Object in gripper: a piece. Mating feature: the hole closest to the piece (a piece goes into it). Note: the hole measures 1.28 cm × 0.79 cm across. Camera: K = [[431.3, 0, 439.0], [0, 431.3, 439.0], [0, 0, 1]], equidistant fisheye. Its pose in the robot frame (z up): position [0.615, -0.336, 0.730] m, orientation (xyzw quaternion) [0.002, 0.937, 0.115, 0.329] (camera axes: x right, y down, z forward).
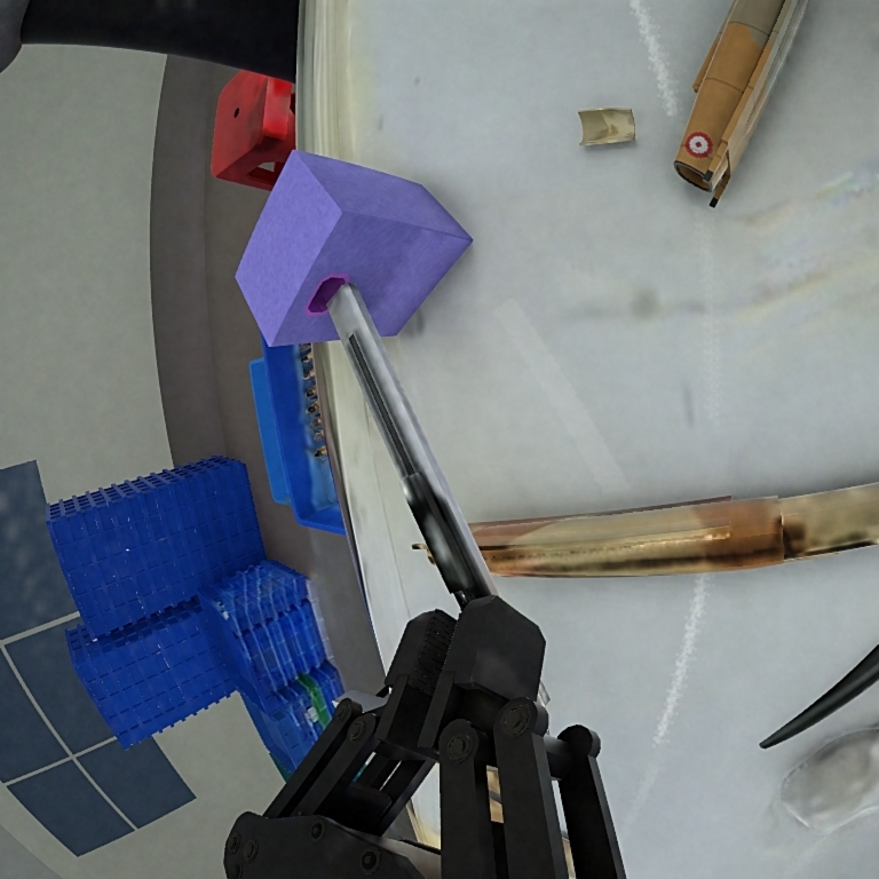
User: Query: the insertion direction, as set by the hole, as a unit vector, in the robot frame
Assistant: [0.60, -0.80, 0.00]
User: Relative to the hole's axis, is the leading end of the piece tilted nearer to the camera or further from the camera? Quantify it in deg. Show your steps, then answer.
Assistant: If it were straight, the piece would be seen about 55° from end-on
It's seen about 56° from end-on
Its rear end leans 56 - 55 = 1° further from the camera, so its leading end points nearer to the camera
So: 1° nearer
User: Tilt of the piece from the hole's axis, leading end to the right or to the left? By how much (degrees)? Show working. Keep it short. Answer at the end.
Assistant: Leading end at (341, 296)
50 mm back along its center line: (420, 473)
If it were straight, that would be at (446, 458)
The difference has a component of 31.1 px to the left
At about 4.53 px/mm, that's 31.1 / 4.53 = 6.9 mm
Its rear end leans asin(6.9 / 50) = 8° that way, so its leading end points to the right
So: 8° right
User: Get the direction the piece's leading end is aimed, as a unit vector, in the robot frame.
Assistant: [0.51, -0.86, -0.08]
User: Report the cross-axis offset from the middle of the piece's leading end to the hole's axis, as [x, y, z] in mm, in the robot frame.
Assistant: [3.2, 2.4, 0.2]
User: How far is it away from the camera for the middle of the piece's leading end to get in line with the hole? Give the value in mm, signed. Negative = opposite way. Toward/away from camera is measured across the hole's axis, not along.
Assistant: 2.5
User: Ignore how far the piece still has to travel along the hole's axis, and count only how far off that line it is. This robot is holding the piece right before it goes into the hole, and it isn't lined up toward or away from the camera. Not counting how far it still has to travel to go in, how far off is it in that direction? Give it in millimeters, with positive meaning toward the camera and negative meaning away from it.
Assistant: +2.5 mm
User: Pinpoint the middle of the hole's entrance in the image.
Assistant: (326, 295)
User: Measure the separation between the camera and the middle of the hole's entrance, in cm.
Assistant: 11.9 cm
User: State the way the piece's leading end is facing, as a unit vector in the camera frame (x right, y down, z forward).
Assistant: [-0.42, -0.89, 0.19]
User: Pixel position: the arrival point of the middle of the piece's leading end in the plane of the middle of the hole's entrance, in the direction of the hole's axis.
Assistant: (333, 284)
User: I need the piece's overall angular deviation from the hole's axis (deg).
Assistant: 8
